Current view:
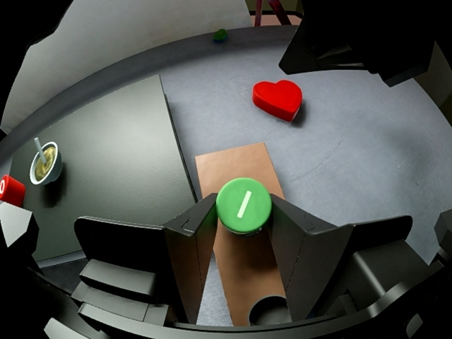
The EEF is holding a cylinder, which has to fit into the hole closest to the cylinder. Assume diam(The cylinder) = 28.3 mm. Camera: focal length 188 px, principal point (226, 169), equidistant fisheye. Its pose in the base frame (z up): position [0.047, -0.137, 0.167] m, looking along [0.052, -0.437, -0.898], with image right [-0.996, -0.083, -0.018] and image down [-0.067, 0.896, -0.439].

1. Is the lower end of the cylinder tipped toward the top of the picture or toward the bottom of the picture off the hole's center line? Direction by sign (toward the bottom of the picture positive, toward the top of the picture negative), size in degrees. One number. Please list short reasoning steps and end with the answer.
Lower end at (240, 211)
20 mm back along its center line: (243, 206)
If it were straight, that would be at (242, 203)
The difference has a component of 3.4 px toward the bottom of the picture
At about 1.79 px/mm, that's 3.4 / 1.79 = 1.9 mm
Its back end leans asin(1.9 / 20) = 5° that way, so its lower end points toward the top of the picture
So: -5

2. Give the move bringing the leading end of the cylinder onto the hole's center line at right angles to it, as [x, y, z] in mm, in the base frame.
[-3.0, 0.8, 0.0]

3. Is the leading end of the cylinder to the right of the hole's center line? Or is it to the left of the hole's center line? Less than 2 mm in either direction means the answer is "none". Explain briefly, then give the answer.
Lower end at (240, 211), hole at (244, 214)
Gap along the axis ≈ 3.3 mm
Pushed straight in, it lands at (240, 213)
Its miss has a component of 4.4 px left
Scale that way ≈ 1.52 px/mm
Offset = 4.4 / 1.52 = 2.9 mm
So: Left

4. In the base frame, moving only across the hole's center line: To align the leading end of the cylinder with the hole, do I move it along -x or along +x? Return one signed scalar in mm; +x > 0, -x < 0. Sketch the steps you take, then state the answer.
Move right ≈ 2.9 mm, along [-1.00, -0.08, 0.00]
Move toward the bottom of the picture ≈ 1.1 mm, along [-0.08, 1.00, 0.00]
x: 2.9 × -1.0 + 1.1 × -0.08 = -3.0 mm
So: -3.0

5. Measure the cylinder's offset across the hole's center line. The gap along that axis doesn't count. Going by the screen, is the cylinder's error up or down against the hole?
The error is up on the screen.

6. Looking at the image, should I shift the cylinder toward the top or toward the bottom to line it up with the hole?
Shift it toward the bottom of the image.

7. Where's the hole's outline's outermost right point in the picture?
(266, 213)

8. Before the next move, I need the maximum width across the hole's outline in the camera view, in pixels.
44 px

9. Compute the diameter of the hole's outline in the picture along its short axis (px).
43 px

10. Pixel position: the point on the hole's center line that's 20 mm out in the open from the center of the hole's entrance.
(247, 206)

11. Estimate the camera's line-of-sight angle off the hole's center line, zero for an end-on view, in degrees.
13°

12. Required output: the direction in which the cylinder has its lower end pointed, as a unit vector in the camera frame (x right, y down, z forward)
[0.01, 0.35, 0.94]

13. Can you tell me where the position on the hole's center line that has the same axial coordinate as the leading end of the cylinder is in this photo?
(245, 213)
